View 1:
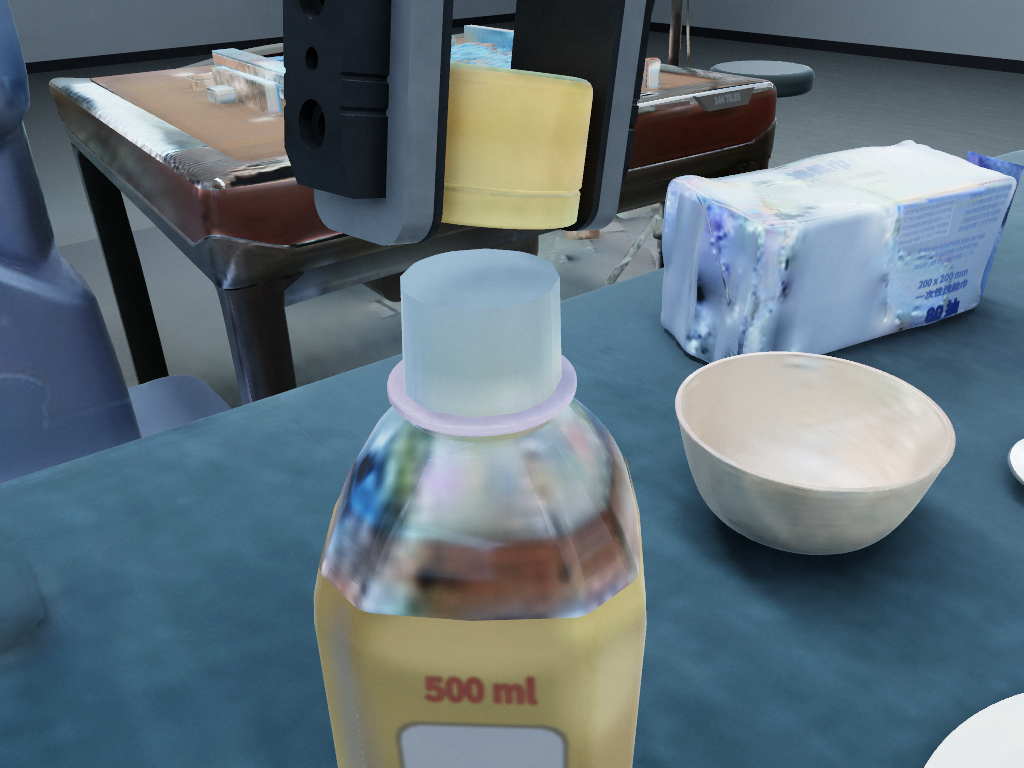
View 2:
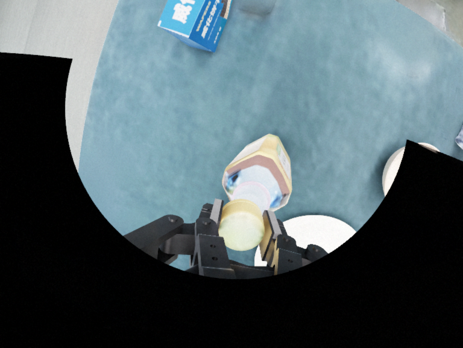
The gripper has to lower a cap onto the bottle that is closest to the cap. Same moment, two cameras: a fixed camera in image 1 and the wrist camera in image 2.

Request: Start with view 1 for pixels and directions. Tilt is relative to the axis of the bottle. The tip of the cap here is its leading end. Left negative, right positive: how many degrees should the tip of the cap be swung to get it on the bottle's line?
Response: 8°

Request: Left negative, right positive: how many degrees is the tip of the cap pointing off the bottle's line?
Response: -8°

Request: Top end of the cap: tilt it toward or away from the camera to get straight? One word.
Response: toward

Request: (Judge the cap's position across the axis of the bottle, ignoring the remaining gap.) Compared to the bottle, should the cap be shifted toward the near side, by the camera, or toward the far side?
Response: Toward the far side, 3.5 mm.

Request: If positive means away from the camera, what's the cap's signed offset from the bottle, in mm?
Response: -3.5 mm

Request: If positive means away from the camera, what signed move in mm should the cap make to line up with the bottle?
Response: +3.5 mm
